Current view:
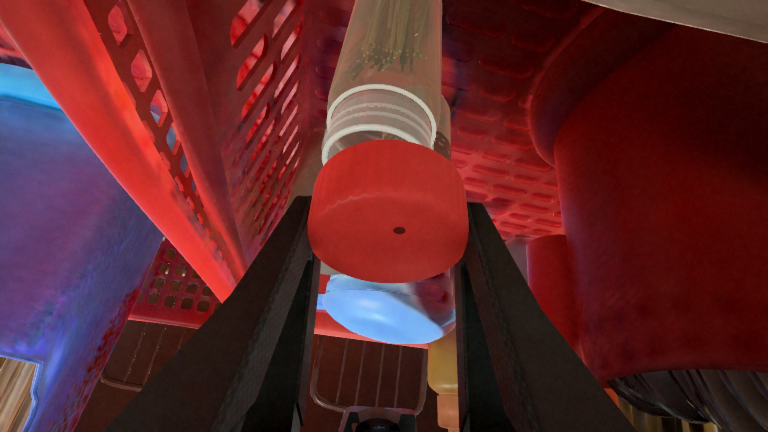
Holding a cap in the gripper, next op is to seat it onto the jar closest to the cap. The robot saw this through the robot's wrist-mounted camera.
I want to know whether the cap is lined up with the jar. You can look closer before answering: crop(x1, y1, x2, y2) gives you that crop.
crop(310, 10, 580, 280)
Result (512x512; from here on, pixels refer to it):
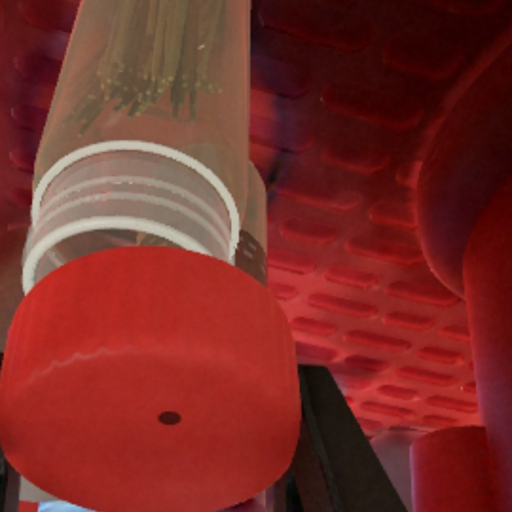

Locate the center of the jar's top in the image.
(124, 299)

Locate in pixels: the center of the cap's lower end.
(150, 358)

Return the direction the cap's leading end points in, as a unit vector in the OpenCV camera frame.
[0.04, -0.78, 0.63]

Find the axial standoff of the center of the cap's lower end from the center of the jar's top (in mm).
12.7 mm

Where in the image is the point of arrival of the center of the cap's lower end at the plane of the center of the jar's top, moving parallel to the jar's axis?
(157, 294)

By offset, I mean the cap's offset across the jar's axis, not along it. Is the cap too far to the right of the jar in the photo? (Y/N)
Y

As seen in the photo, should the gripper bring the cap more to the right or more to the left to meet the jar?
It should bring it more to the left.

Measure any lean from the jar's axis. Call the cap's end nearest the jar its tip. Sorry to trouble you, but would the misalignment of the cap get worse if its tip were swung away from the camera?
Yes

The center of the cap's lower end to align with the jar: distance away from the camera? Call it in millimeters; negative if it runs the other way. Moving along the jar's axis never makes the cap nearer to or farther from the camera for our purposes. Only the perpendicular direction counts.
2.3

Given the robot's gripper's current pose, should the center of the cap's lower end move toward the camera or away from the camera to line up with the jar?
away

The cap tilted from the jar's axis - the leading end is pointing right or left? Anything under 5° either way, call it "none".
none

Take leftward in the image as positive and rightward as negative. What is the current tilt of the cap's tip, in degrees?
2°
